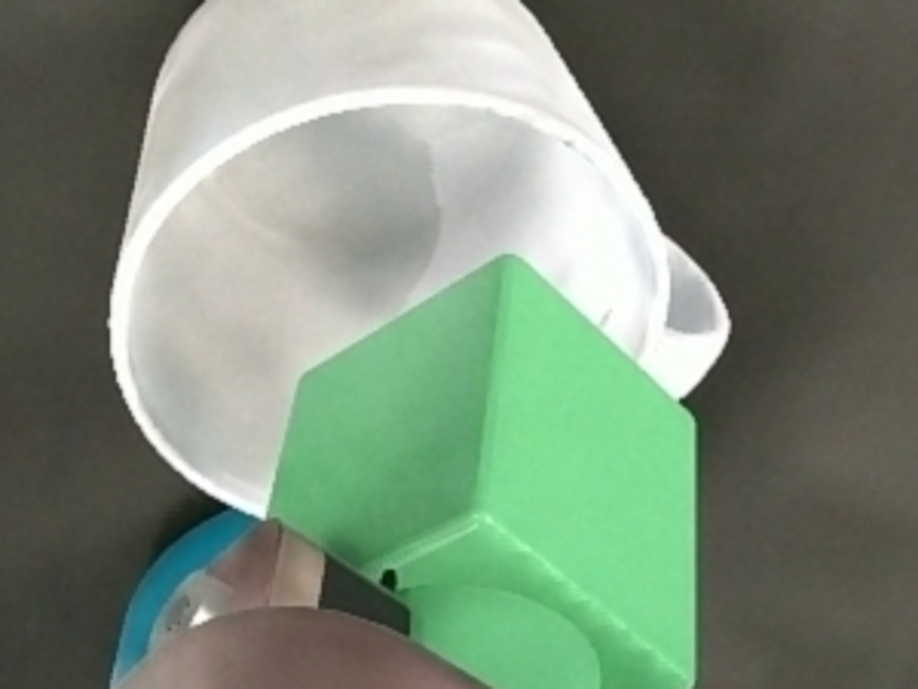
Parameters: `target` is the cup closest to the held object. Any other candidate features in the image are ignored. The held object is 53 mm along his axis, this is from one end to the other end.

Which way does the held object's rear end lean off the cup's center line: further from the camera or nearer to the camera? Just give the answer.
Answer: Further
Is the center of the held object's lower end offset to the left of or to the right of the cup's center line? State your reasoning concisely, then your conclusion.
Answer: Leading end at [497, 396], cup at [397, 329]
Gap along the axis ≈ 13.6 mm
Pushed straight in, it lands at [479, 321]
Its miss has a component of 81.9 px to the right
Scale that way ≈ 8.81 px/mm
Offset = 81.9 / 8.81 = 9.3 mm
Answer: Right
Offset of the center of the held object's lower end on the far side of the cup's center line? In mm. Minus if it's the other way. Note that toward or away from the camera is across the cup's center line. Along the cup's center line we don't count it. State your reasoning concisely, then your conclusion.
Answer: Leading end at [497, 396], cup at [397, 329]
Gap along the axis ≈ 13.6 mm
Pushed straight in, it lands at [479, 321]
Its miss has a component of 8.9 px further from the camera
Scale that way ≈ 6.98 px/mm
Offset = 8.9 / 6.98 = 1.3 mm
Answer: 1.3
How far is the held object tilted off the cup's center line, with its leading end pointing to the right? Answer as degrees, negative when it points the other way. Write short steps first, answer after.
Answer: Leading end at [497, 396]
30 mm back along its center line: [470, 624]
If it were straight, that would be at [545, 597]
The difference has a component of 78.5 px to the left
At about 10.6 px/mm, that's 78.5 / 10.6 = 7.4 mm
Its rear end leans asin(7.4 / 30) = 14° that way, so its leading end points to the right
Answer: 14
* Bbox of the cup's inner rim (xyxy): [129, 101, 651, 521]
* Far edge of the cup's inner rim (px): [439, 517]
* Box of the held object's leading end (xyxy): [291, 241, 703, 529]
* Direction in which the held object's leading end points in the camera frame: [0.07, -0.66, 0.75]
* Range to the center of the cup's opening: 20.1 cm
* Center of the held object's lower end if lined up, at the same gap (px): [410, 405]
